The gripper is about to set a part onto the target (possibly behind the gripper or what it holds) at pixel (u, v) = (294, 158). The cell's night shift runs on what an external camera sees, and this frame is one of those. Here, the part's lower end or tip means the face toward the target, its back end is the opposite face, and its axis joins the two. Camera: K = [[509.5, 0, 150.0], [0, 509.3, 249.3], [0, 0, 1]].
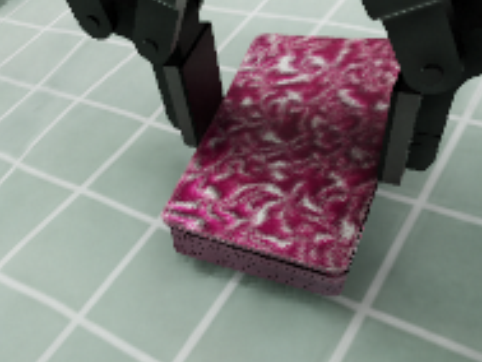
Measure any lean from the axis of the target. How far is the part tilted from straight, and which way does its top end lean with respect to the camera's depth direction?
9 degrees, top end toward the camera
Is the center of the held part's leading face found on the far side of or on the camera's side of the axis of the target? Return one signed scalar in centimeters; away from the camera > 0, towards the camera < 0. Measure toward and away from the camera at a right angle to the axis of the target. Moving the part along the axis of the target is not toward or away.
-0.28
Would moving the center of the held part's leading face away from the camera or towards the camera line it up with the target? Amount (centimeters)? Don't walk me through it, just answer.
away, 0.28 cm
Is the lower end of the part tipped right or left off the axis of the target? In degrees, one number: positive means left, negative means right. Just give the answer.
-3
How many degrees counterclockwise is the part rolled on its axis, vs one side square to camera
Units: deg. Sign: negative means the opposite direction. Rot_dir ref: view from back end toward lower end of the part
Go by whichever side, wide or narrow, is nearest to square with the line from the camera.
-21
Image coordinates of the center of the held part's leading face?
(292, 139)
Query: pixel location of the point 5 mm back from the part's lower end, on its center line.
(292, 129)
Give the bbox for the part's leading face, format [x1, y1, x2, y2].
[185, 41, 405, 271]
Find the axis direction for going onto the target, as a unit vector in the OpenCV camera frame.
[0.20, 0.60, 0.77]
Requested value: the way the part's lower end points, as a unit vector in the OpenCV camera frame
[0.28, 0.47, 0.84]
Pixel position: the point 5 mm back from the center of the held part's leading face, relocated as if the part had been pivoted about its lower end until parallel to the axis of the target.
(293, 127)
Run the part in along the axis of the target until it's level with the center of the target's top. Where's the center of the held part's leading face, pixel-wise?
(292, 164)
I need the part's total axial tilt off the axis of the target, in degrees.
10°
